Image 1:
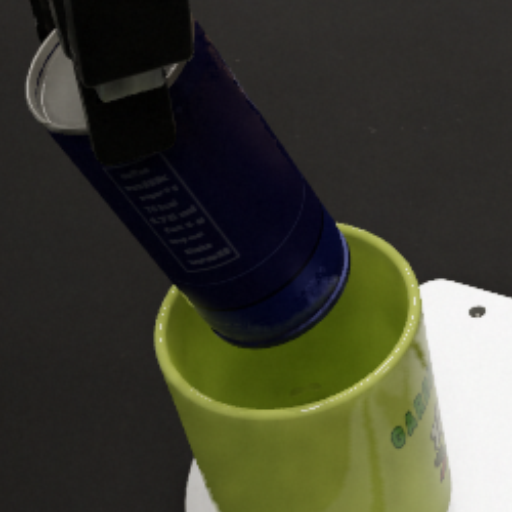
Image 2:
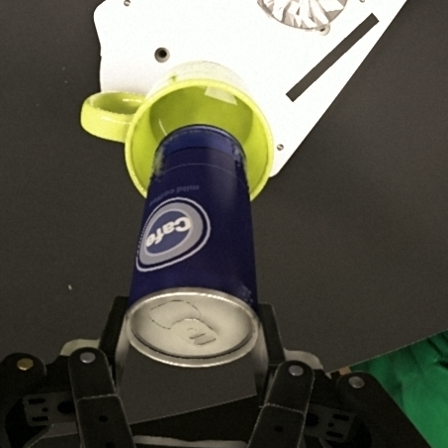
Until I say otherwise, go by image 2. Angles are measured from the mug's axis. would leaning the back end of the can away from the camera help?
no

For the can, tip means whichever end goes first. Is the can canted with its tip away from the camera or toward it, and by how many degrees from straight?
Tip toward the camera, 16°

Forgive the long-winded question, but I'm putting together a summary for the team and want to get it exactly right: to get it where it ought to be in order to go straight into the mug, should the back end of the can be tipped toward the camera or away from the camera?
Toward
